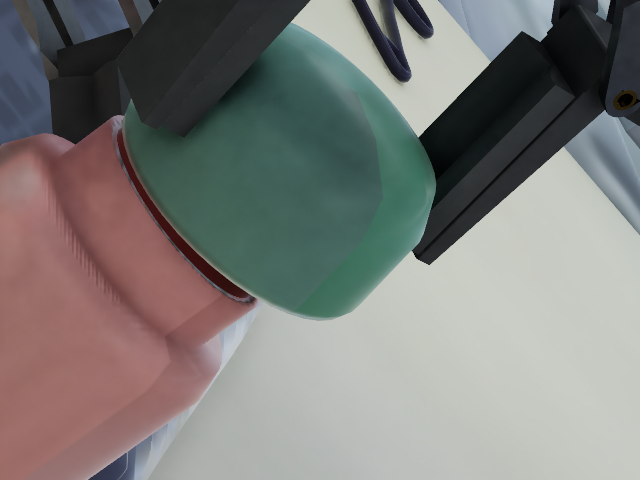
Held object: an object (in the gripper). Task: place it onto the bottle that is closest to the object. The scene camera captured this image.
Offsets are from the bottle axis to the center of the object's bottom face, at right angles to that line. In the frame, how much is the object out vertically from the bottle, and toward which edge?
6.8 mm, toward the bottom edge
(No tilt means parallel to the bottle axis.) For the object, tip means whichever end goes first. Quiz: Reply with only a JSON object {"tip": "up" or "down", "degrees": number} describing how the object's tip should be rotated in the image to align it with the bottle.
{"tip": "up", "degrees": 8}
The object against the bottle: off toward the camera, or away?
away
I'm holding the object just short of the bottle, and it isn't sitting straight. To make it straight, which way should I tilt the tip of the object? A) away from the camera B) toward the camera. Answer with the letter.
B
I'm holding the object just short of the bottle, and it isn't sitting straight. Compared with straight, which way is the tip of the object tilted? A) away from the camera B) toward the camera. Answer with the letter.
A
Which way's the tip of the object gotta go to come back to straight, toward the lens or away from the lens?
Toward
